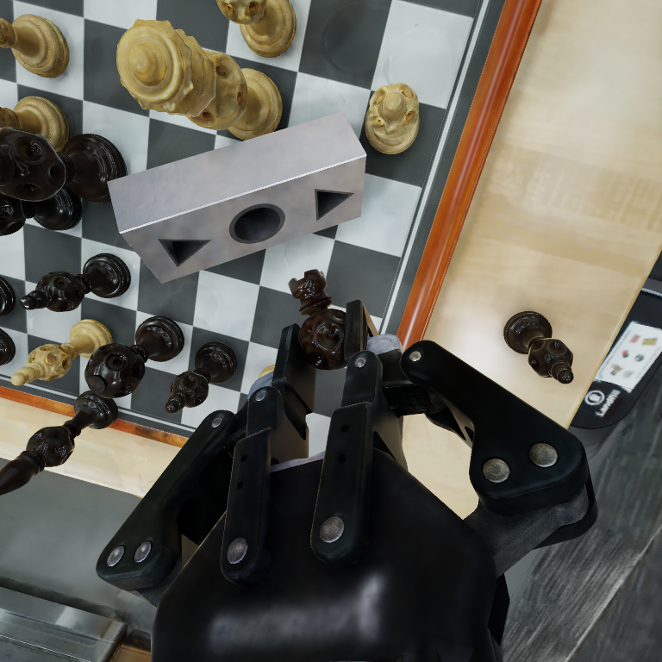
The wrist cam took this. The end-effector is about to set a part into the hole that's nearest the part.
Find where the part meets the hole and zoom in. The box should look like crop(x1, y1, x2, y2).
crop(140, 130, 380, 370)
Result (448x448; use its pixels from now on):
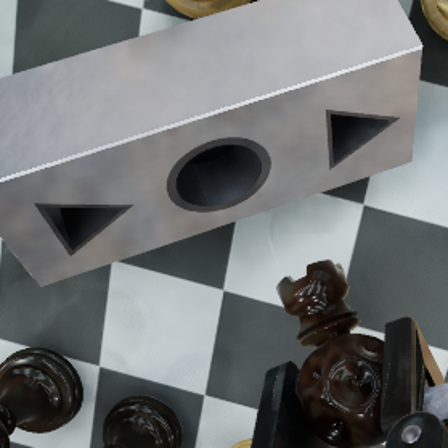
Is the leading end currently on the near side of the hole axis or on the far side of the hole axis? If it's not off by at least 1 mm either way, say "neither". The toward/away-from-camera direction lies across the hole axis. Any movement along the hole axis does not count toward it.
far side
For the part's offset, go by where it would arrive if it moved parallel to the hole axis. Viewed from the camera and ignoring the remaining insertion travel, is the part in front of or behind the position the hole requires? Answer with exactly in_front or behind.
behind
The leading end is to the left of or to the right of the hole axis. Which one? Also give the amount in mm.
right, 10.8 mm
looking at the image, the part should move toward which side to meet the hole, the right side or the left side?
the left side
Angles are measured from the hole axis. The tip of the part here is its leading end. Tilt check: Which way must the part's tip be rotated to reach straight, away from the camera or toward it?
The tip must be rotated 12° away from the camera.
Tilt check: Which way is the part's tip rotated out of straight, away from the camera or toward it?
The tip is rotated 12° toward the camera.
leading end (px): (307, 274)
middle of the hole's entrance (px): (219, 177)
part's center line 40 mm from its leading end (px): (371, 431)
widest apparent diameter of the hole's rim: 89 px
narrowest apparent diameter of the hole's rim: 56 px
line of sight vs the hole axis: 52°
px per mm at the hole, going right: 4.0
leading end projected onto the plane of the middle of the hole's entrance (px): (262, 167)
